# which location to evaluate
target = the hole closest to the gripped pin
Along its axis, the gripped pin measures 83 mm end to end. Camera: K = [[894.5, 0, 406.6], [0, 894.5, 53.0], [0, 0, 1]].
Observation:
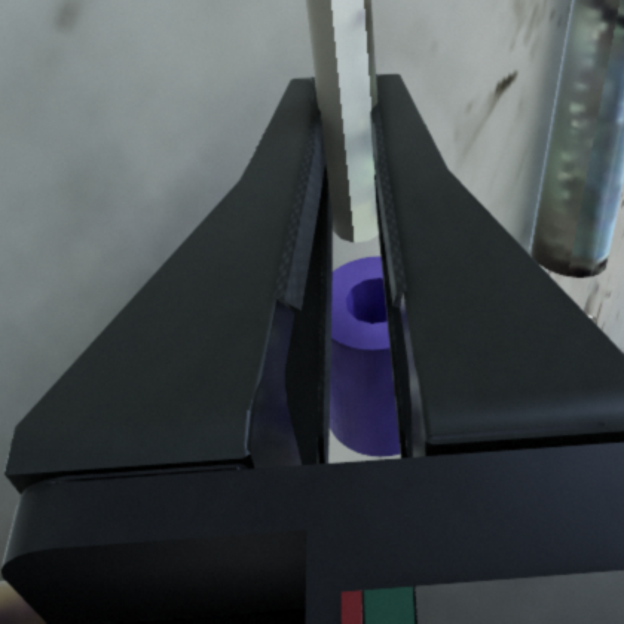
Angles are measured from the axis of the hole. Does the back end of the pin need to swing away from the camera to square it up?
Yes
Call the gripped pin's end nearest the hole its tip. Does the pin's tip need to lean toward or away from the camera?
It needs to lean toward the camera.
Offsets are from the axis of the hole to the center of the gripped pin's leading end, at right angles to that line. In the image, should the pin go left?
No
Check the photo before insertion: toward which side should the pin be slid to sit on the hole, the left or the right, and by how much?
The right, 2.0 mm
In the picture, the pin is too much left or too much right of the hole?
Too much left
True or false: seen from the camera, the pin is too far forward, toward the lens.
False
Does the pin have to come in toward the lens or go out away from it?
in
